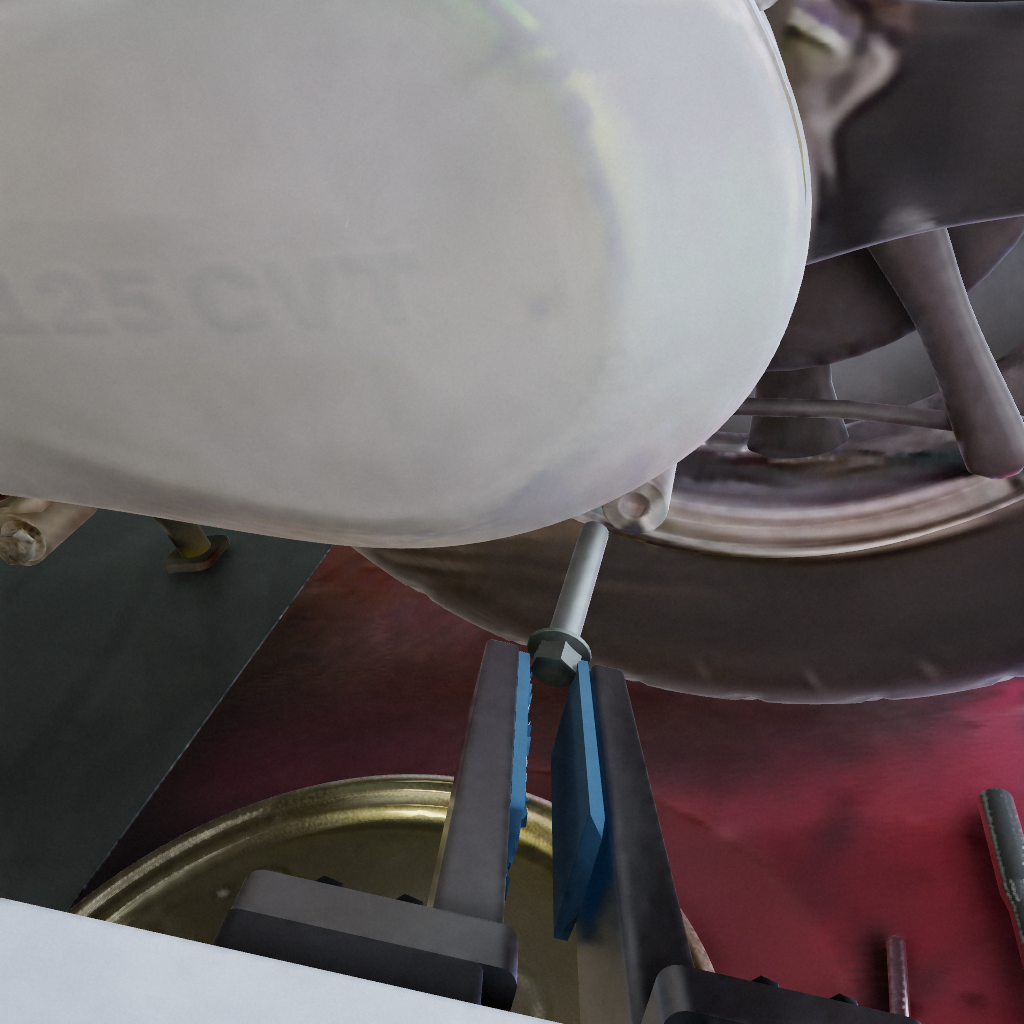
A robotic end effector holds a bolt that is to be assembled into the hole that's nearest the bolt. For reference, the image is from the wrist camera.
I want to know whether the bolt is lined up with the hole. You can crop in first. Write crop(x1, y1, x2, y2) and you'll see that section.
crop(490, 390, 690, 590)
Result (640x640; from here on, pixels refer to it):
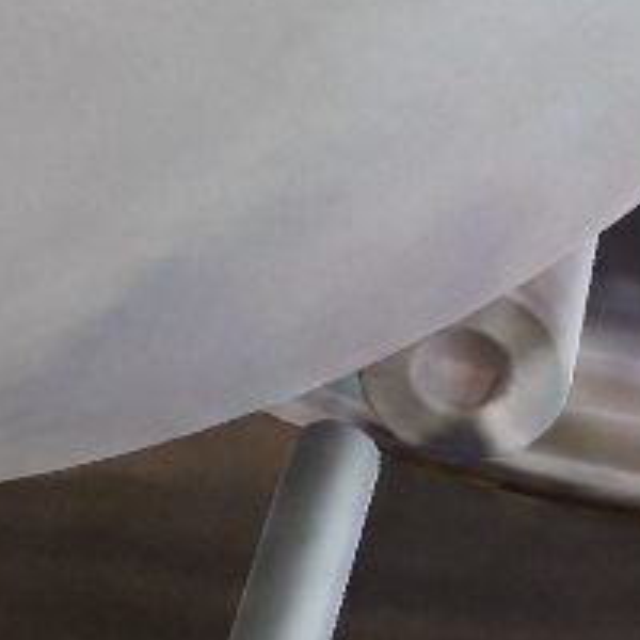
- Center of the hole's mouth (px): (462, 372)
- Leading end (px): (336, 448)
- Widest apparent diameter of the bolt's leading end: 90 px
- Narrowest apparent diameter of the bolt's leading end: 65 px
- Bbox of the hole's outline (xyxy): [416, 332, 508, 412]
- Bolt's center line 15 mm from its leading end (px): (289, 606)
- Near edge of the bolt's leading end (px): (344, 415)
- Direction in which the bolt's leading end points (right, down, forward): [0.26, -0.64, 0.72]
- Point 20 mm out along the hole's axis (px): (430, 523)
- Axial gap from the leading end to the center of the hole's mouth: 17 mm
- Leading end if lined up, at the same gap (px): (435, 498)
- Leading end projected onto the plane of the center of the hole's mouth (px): (369, 325)
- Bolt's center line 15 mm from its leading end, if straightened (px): (304, 572)
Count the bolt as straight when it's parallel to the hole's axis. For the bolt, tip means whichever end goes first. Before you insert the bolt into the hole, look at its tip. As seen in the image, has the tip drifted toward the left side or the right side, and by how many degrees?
The right side, 1.5 degrees
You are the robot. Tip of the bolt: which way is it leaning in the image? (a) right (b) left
a
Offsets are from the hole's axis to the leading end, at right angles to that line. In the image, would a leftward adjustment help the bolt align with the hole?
No
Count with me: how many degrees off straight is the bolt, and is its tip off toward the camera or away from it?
11.3 degrees, toward the camera.
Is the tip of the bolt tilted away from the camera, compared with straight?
No
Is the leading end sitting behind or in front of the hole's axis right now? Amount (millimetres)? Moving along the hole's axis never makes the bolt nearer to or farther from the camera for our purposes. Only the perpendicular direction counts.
In front, 2 mm
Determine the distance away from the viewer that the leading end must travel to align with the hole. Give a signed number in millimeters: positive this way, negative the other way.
2
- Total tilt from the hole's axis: 11.4°
